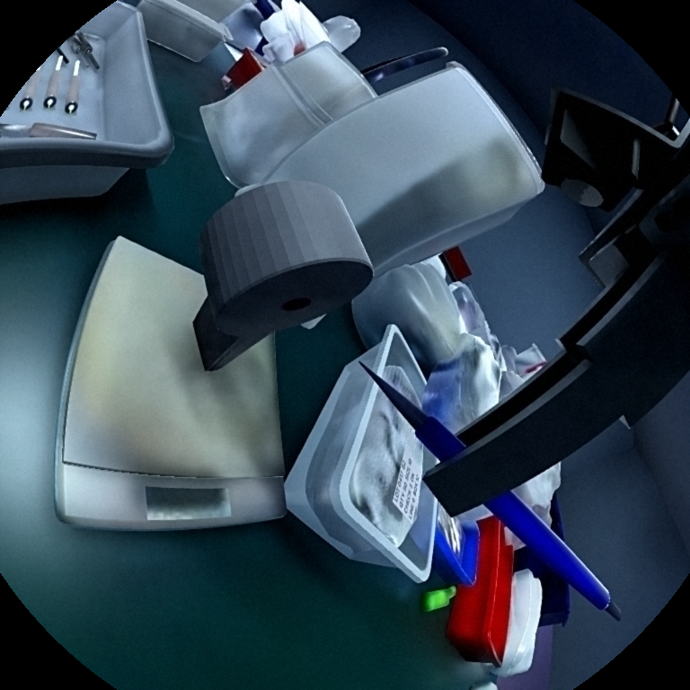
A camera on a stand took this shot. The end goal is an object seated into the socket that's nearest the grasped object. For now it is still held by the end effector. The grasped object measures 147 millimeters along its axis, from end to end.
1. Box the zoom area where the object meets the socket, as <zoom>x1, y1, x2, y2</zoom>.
<zoom>240, 220, 460, 440</zoom>
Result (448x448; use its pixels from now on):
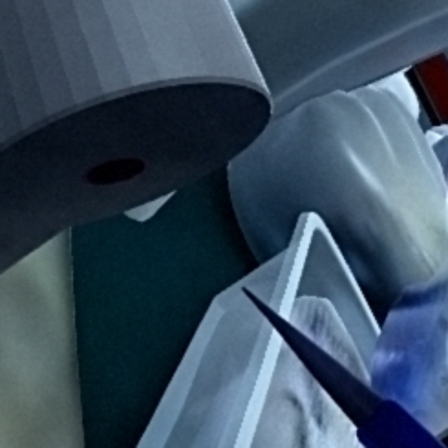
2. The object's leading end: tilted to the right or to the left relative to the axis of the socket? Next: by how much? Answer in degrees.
Left, 23 deg
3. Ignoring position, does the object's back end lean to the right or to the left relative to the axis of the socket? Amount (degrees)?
Right, 23 deg
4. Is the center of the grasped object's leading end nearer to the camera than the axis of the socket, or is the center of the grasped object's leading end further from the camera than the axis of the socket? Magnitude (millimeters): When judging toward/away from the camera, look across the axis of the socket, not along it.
Further, 4.3 mm
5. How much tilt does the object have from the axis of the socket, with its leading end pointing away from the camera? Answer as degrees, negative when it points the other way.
+15
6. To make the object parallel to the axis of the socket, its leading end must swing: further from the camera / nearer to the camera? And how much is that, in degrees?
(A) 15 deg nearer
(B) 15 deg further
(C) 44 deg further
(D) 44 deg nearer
A
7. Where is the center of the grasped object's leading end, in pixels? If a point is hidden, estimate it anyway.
[242, 286]
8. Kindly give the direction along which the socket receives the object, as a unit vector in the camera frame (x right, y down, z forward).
[-0.35, -0.93, 0.12]
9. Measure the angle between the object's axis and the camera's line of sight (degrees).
74 deg
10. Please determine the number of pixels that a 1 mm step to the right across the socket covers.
7.2
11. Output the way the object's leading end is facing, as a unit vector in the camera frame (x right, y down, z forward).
[-0.67, -0.66, 0.34]
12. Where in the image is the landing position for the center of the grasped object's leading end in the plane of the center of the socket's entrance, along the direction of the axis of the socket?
[190, 153]
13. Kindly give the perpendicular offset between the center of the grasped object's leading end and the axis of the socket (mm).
11.7 mm
